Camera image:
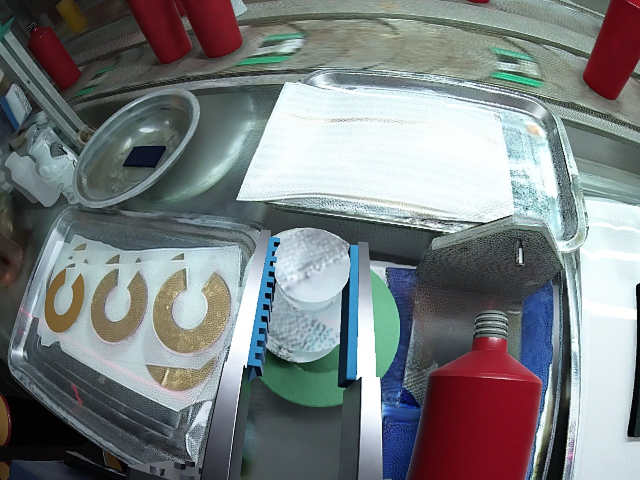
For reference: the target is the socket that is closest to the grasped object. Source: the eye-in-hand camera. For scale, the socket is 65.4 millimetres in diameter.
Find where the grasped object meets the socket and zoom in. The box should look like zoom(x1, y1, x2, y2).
zoom(150, 180, 430, 460)
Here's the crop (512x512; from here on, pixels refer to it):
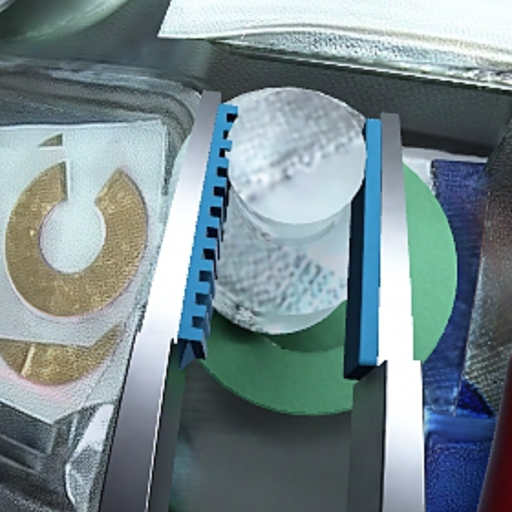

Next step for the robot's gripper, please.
Tilt the grasped object's tail end 13° left and 3° toward the top of the picture, pivoting on its lower end. Move the grasped object 10 mm right and 4 mm toward the bottom of the picture. Then guide it straight in.

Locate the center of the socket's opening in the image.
[308, 268]

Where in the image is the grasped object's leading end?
[275, 250]

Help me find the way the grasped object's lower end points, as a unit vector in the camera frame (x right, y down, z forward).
[-0.09, 0.39, 0.91]

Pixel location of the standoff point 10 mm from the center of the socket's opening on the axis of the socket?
[305, 263]

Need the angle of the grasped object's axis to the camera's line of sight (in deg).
10°

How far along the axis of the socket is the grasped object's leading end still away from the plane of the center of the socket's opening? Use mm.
Hard to tell when looking along the axis: about 4 to 28 mm. A side view would settle it.

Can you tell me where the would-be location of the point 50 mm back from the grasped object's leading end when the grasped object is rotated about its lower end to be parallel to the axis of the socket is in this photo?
[241, 211]

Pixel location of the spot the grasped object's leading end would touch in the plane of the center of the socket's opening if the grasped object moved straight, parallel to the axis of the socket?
[282, 258]
